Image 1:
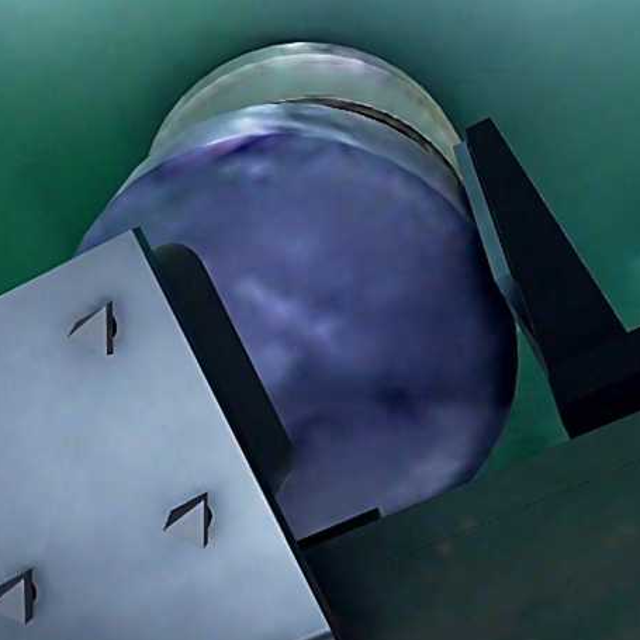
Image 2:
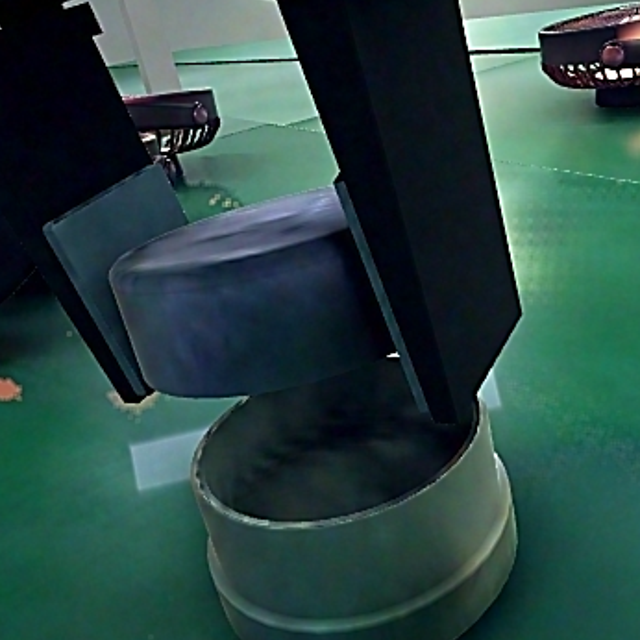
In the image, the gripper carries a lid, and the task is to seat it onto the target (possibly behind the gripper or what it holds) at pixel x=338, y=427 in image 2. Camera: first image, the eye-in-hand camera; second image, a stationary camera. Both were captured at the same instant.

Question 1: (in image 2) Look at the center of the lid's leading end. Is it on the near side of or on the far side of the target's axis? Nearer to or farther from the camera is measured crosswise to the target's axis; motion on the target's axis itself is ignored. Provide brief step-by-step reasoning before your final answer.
Image 2: leading end at [308, 320], target at [338, 427]
Image 1: leading end at [293, 309], target at [312, 262]
Let g be the gap along the axis, d the offset away from image 2's camera, and s the offset to the right in image 2
s ≈ -0.4 mm
In image 2 it looks 20.8 mm out along the axis: 0.85 g + 0.52 d = 20.8
In image 1 it looks -3.7 mm across the axis (right is positive): -0.89 d + 0.46 s = -3.7
Solving: g = 22.1 mm, d = 4.0 mm
=> far side

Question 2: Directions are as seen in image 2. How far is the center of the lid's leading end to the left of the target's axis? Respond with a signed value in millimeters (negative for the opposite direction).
0.4

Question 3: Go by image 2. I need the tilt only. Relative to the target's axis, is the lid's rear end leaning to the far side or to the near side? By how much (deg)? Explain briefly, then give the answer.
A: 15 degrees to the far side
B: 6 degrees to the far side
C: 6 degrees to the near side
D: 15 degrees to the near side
Leading end at [308, 320]
20 mm back along its center line: [280, 219]
If it were straight, that would be at [283, 221]
The difference has a component of 3.2 px to the far side
At about 1.45 px/mm, that's 3.2 / 1.45 = 2.2 mm
Its rear end leans asin(2.2 / 20) = 6° that way, so its leading end points to the near side
=> B

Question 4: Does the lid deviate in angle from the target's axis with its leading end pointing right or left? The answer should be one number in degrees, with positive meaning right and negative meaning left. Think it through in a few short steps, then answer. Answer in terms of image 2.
Leading end at [308, 320]
20 mm back along its center line: [280, 219]
If it were straight, that would be at [283, 221]
The difference has a component of 1.9 px left
At about 5.58 px/mm, that's 1.9 / 5.58 = 0.3 mm
Its rear end leans asin(0.3 / 20) = 1° that way, so its leading end points right
=> 1
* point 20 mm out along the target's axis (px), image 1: [318, 310]
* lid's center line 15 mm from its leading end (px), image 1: [284, 350]
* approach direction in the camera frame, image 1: [-0.02, -0.36, 0.93]
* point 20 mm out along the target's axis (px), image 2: [315, 337]
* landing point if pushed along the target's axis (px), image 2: [334, 417]
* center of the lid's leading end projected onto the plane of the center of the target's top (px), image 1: [289, 256]
